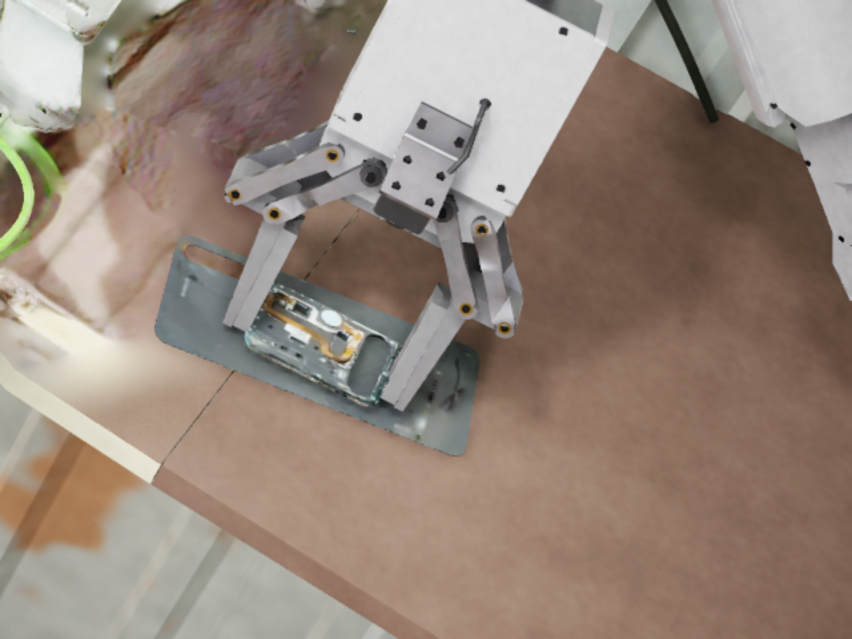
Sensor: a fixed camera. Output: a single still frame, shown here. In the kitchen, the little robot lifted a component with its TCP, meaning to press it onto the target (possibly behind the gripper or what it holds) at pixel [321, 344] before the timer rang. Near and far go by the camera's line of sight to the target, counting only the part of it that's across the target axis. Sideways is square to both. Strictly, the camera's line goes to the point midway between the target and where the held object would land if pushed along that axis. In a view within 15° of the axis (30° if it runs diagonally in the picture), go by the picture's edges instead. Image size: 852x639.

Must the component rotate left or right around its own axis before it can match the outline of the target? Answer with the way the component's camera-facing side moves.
right

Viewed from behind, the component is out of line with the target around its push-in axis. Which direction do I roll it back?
Counterclockwise

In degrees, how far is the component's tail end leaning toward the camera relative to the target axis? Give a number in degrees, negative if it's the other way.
-1.2

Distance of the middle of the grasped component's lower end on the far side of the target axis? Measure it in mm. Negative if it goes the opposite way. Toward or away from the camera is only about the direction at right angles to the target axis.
-4

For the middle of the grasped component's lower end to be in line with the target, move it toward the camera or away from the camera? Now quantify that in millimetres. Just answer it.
away, 4 mm

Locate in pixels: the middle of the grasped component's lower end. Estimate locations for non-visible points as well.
(321, 345)

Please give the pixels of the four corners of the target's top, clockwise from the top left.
(179, 229), (482, 351), (465, 460), (151, 337)

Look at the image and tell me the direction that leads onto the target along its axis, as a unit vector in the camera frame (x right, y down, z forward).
[-0.40, 0.61, 0.68]

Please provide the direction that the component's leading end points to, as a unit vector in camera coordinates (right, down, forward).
[-0.39, 0.64, 0.67]

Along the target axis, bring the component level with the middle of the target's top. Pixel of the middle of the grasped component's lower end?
(318, 350)
